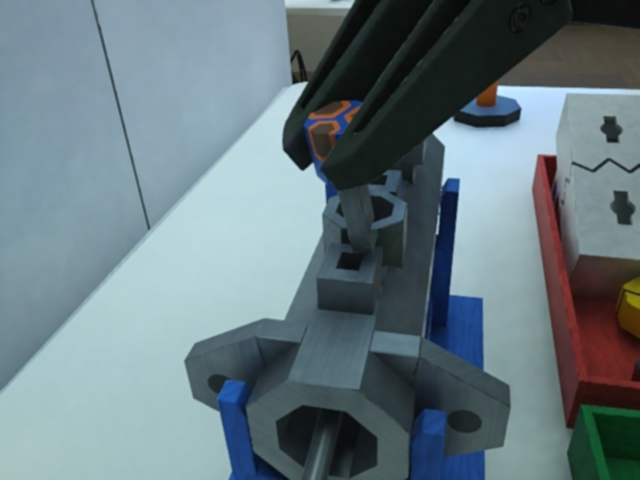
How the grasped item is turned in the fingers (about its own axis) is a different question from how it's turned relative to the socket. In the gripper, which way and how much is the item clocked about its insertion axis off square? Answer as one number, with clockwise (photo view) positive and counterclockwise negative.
-35.2°

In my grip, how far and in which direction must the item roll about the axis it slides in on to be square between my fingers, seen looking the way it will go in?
35.2° clockwise

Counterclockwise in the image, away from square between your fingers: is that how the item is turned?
Yes

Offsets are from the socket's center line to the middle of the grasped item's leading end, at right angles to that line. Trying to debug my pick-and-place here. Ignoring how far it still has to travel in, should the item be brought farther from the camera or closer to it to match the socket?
Closer

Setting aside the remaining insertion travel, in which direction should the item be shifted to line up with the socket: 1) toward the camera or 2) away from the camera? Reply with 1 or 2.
1

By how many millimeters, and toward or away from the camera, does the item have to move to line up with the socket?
6.3 mm toward the camera.

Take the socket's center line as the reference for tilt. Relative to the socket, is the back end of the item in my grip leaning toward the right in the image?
No

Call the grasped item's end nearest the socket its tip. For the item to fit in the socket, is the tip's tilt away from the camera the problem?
Yes

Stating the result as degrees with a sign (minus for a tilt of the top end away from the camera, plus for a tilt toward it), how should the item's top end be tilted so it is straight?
-8.0°

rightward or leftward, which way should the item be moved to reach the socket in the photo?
leftward

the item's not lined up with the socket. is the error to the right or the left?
to the right

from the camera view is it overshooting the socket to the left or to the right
to the right
